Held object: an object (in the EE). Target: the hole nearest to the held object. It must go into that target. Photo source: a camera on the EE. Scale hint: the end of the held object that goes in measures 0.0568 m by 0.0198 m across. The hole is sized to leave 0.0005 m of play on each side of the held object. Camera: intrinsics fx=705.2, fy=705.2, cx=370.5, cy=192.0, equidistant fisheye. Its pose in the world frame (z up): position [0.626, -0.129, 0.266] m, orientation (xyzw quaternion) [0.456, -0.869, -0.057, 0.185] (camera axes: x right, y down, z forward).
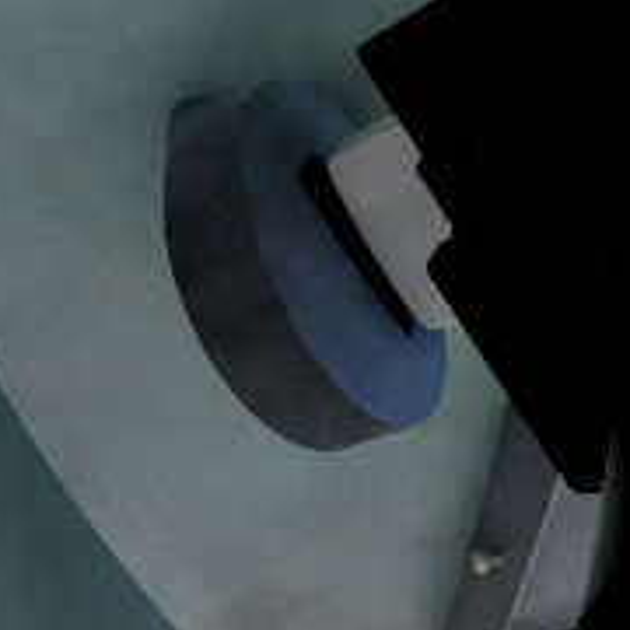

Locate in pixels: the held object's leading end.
[377, 239]

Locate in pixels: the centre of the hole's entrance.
[361, 245]

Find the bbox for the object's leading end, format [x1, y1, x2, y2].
[320, 150, 426, 330]

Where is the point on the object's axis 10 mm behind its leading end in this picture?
[408, 225]

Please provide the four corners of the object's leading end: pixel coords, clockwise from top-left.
[339, 150], [426, 297], [416, 330], [320, 171]

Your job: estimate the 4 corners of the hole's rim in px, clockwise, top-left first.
[311, 144], [415, 297], [410, 342], [295, 180]

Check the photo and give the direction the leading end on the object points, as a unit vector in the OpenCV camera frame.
[-0.84, 0.41, 0.36]

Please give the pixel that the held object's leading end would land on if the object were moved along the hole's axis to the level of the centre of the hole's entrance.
[364, 245]

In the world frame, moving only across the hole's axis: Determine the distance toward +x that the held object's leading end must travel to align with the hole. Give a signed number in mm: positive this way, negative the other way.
+1

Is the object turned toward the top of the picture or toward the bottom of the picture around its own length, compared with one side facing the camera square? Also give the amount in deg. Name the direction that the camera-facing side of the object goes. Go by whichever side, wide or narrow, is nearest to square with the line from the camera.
Down, 17 deg

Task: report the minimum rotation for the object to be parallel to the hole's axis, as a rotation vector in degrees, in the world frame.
[1, 0, -1]

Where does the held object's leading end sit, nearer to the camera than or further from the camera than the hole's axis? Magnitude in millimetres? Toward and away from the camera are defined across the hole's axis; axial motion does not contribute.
Hard to tell from this view: somewhere between 4 mm nearer and 8 mm further. I'd look again from closer, or from another side.

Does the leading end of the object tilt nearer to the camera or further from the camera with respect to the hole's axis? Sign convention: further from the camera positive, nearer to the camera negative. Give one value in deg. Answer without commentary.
+1

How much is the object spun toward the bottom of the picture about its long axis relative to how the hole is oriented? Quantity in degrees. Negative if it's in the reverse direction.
-9

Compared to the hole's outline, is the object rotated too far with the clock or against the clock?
with

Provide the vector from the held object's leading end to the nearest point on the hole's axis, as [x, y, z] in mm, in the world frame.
[1.1, 0.6, 1.3]

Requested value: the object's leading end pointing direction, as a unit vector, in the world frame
[-0.01, 0.89, -0.45]
